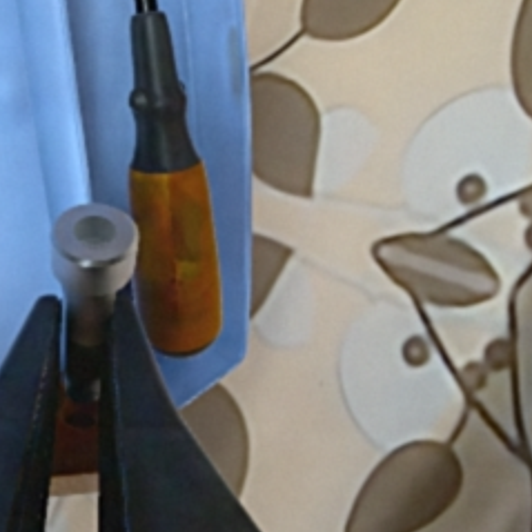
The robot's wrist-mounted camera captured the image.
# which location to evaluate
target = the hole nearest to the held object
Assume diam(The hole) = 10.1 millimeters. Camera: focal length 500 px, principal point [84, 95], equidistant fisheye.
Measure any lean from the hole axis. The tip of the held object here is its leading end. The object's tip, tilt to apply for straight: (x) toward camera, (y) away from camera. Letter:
y
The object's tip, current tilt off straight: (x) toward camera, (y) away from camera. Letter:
x
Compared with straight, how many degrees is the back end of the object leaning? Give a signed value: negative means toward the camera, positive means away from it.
+2°
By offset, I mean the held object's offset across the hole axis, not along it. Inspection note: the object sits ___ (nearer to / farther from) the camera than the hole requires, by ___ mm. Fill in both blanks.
Farther from, 1.9 mm
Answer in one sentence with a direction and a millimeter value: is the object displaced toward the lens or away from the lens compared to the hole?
It is displaced 1.9 mm away from the lens.
